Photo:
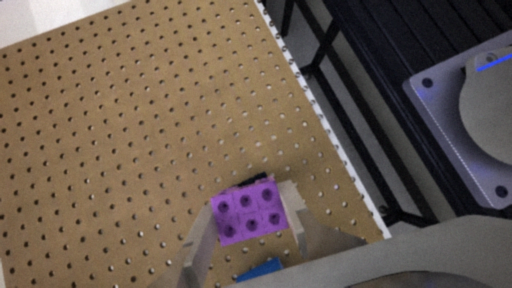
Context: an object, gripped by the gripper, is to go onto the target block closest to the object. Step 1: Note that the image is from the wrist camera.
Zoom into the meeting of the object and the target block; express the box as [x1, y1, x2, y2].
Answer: [200, 140, 300, 240]
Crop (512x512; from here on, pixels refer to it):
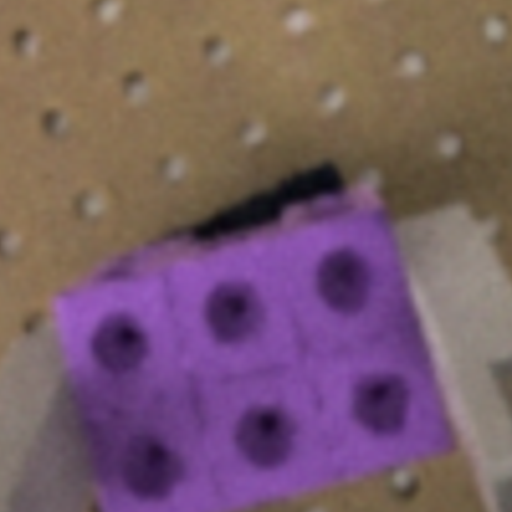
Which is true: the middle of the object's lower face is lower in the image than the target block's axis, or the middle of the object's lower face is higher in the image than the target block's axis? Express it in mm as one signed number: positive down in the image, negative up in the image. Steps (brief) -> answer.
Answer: Leading end at (264, 314), target block at (261, 289)
Gap along the axis ≈ 12.9 mm
Pushed straight on, it lands at (267, 302)
Its miss has a component of 12.9 px down in the image
Scale that way ≈ 4.51 px/mm
Offset = 12.9 / 4.51 = 2.9 mm
Answer: 2.9
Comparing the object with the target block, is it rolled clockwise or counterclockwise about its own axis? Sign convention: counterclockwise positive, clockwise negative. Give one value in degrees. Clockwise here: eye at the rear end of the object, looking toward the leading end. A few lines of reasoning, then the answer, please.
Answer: Across its leading end, its midline runs from (132, 351) to (397, 277)
Matched to the target block, that would run from (139, 373) to (389, 254)
So it's rolled about 10° clockwise
Answer: -10
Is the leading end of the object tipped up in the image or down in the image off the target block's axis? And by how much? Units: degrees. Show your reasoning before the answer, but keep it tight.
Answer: Leading end at (264, 314)
30 mm back along its center line: (254, 356)
If it were straight, that would be at (257, 348)
The difference has a component of 7.7 px down in the image
At about 5.86 px/mm, that's 7.7 / 5.86 = 1.3 mm
Its rear end leans asin(1.3 / 30) = 2° that way, so its leading end points up in the image
Answer: up, 2 degrees
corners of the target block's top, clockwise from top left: (116, 261), (333, 157), (409, 318), (186, 427)
